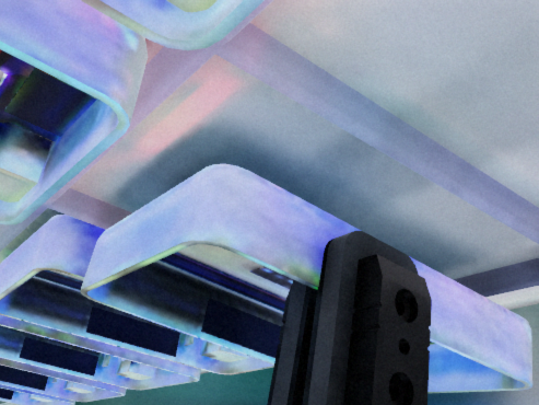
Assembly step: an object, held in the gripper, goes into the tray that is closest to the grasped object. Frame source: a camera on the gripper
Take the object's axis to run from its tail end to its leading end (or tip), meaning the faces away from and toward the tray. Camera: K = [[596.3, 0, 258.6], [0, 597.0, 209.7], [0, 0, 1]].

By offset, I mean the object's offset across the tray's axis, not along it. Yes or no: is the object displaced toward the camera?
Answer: No
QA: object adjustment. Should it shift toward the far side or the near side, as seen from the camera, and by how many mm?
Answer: Near side, 10.3 mm
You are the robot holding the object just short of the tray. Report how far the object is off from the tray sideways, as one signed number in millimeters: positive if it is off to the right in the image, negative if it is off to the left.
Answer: +1.0 mm
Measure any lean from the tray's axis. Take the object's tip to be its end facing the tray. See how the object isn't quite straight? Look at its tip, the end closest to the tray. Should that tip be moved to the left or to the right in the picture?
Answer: Left
